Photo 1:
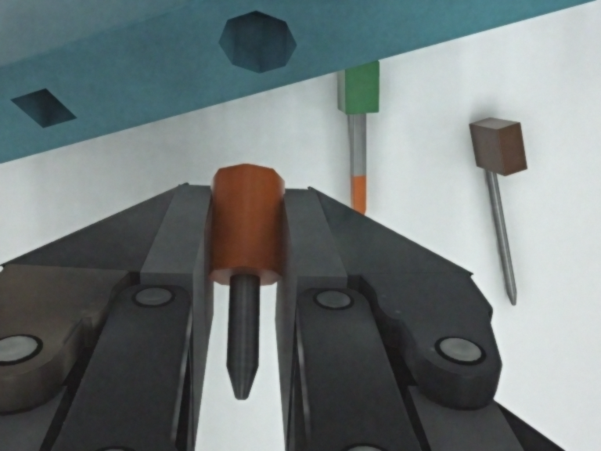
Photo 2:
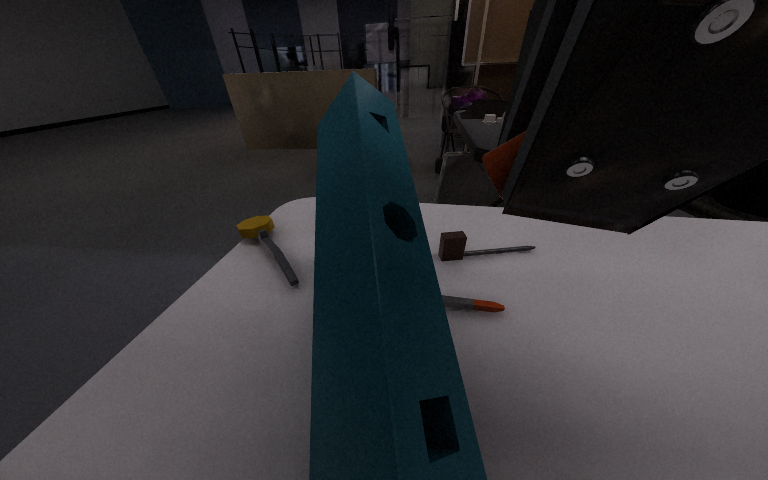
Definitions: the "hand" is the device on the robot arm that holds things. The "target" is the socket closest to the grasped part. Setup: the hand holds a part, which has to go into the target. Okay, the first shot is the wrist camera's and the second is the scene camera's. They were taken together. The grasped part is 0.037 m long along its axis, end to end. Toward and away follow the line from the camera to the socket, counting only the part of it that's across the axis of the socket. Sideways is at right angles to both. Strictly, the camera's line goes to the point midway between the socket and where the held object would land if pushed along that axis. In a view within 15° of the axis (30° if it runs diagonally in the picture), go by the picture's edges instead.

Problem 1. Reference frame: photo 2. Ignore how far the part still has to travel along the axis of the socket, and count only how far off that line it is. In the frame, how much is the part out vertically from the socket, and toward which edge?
4.9 mm, toward the bottom edge

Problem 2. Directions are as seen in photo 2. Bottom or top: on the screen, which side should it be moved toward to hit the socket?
top

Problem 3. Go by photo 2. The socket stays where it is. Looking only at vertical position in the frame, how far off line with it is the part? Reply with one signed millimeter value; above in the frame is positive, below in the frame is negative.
-4.9 mm

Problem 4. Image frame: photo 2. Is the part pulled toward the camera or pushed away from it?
pushed

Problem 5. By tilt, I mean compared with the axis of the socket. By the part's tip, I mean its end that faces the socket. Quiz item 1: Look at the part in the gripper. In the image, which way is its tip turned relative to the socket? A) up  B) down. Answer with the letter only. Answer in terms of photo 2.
A

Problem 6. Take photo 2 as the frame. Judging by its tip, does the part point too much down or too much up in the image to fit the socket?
up

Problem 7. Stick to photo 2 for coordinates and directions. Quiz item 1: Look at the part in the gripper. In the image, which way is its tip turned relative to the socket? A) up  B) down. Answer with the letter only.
A

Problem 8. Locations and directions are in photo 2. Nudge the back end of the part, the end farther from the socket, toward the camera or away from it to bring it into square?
Toward the camera

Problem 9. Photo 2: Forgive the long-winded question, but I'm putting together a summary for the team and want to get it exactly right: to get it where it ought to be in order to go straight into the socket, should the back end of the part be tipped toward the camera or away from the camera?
Toward

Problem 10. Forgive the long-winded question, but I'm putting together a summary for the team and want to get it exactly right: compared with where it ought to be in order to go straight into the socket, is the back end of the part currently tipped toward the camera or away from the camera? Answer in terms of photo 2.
Away
